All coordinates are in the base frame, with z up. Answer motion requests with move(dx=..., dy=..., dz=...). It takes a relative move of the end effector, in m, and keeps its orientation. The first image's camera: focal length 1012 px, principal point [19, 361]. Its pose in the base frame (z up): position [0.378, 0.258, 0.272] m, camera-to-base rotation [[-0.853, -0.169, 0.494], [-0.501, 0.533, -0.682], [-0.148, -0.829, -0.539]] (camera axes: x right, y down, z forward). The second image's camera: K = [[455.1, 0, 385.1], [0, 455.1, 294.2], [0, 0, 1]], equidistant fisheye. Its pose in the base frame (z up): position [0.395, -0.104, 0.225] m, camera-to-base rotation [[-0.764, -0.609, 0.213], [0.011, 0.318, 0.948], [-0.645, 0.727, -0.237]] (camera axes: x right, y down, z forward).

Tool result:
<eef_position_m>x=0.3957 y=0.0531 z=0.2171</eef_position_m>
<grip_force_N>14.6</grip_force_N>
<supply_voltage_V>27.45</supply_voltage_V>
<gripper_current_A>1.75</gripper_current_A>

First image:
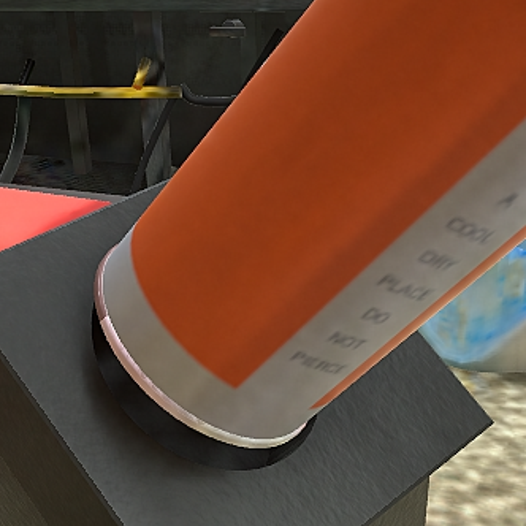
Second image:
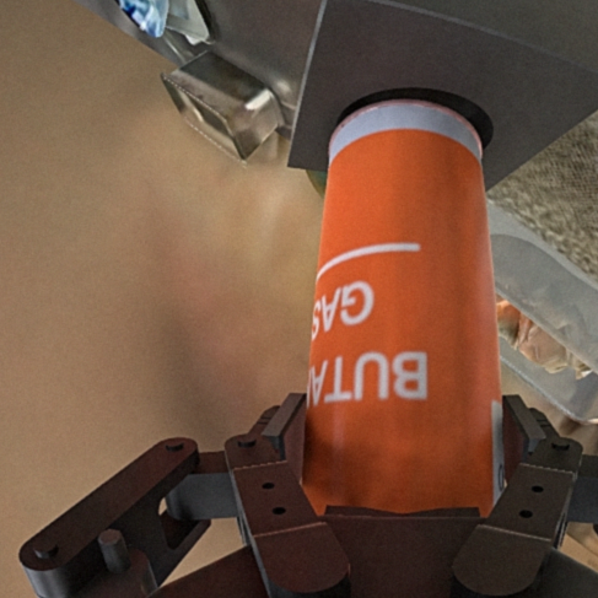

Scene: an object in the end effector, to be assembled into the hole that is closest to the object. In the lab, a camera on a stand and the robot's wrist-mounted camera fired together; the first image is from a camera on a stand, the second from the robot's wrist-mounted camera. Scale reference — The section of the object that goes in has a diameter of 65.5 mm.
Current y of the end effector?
0.0531 m
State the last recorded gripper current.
1.75 A
